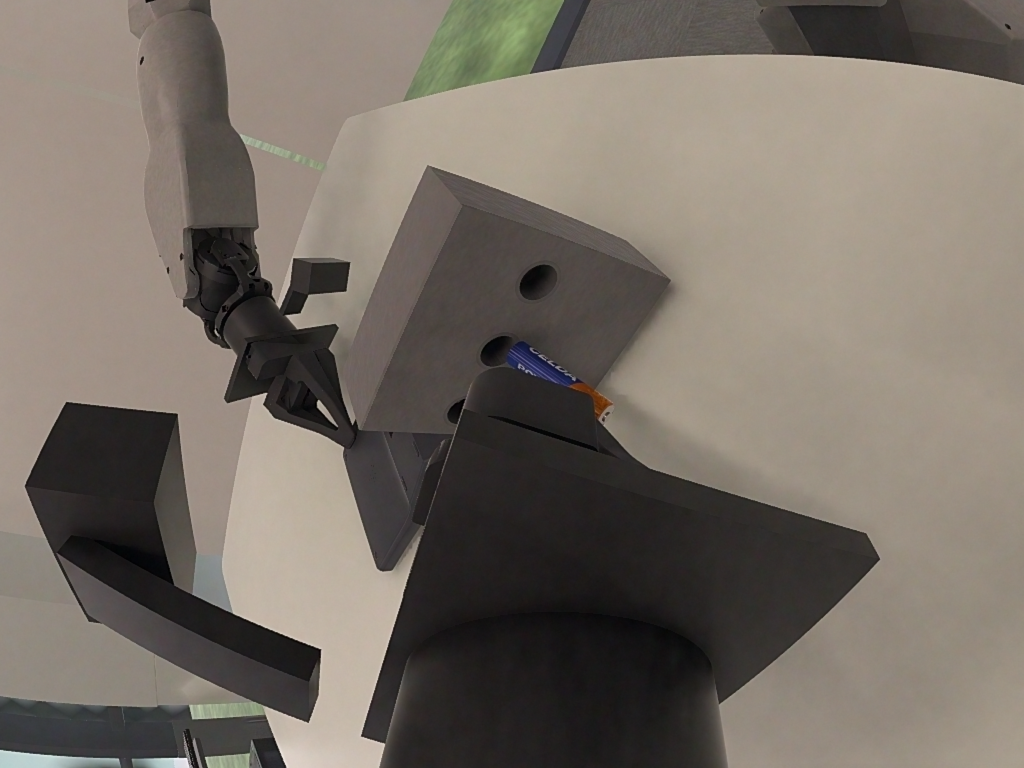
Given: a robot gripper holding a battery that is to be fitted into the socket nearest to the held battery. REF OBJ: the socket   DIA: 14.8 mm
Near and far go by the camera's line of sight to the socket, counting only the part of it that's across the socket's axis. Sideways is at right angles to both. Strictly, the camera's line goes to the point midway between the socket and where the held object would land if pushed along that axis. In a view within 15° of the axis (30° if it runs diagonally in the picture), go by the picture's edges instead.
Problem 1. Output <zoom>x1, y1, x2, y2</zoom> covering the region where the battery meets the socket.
<zoom>430, 280, 580, 430</zoom>
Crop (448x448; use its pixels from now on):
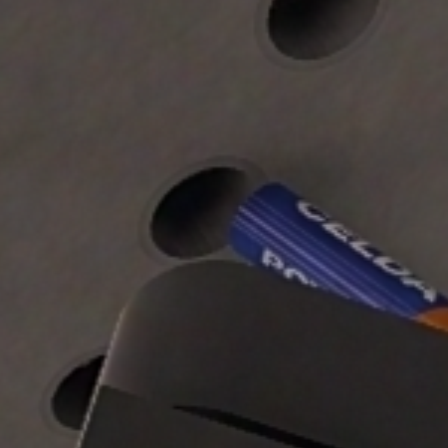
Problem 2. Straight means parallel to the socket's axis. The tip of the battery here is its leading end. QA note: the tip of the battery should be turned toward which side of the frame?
Right
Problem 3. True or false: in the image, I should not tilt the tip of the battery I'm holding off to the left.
True
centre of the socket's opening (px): (204, 213)
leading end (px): (255, 215)
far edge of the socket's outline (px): (226, 246)
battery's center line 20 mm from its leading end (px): (372, 298)
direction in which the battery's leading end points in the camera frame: [-0.69, -0.52, 0.51]
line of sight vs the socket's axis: 47°
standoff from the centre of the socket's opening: 0.003 m
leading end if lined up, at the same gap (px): (214, 229)
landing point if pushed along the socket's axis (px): (245, 200)
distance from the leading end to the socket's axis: 0.006 m
